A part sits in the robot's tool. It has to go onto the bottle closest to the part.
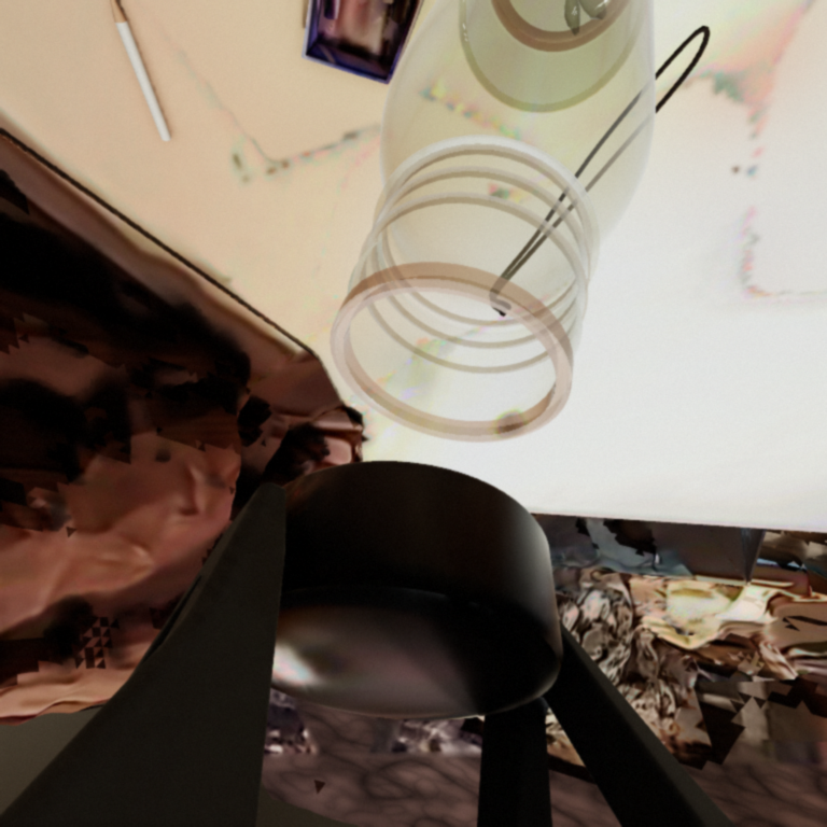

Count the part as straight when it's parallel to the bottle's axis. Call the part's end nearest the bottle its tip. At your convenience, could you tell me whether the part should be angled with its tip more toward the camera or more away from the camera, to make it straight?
Toward

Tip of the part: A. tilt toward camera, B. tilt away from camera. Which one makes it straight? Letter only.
A

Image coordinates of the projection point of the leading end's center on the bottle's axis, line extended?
(403, 521)

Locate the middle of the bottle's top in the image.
(444, 377)

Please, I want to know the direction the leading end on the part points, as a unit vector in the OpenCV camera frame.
[0.07, -0.68, 0.73]

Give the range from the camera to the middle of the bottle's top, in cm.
9.7 cm

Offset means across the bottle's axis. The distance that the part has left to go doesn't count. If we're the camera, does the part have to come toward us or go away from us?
toward us

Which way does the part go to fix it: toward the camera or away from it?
Toward the camera, 17.0 mm.

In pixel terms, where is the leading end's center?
(400, 554)

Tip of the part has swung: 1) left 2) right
1

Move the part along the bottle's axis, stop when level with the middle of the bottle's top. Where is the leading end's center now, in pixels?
(437, 424)

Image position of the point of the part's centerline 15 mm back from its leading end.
(392, 635)

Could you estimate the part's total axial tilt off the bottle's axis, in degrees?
16°
